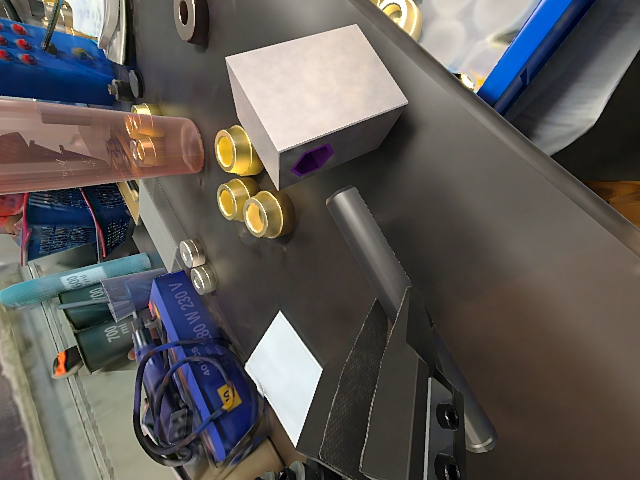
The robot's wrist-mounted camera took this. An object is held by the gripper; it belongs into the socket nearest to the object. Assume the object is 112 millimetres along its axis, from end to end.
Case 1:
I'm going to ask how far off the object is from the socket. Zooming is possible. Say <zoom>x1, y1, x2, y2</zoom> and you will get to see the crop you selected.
<zoom>210, 30, 440, 260</zoom>
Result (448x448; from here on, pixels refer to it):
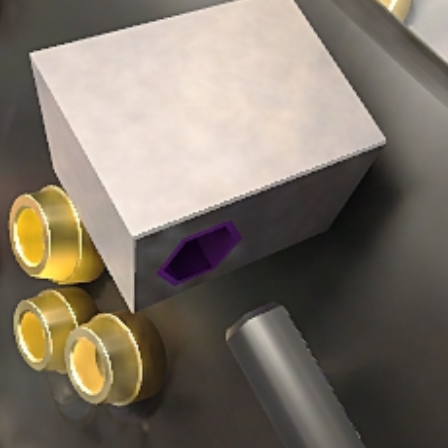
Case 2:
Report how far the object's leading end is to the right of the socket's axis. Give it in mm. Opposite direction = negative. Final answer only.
+3.2
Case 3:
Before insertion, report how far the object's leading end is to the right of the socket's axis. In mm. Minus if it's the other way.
+3.2
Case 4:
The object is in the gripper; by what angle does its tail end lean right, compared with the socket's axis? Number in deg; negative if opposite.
-0.7
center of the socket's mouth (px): [200, 255]
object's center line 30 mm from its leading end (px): [318, 433]
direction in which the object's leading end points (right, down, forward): [-0.47, -0.87, 0.14]
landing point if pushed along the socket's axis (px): [212, 248]
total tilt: 1.0°
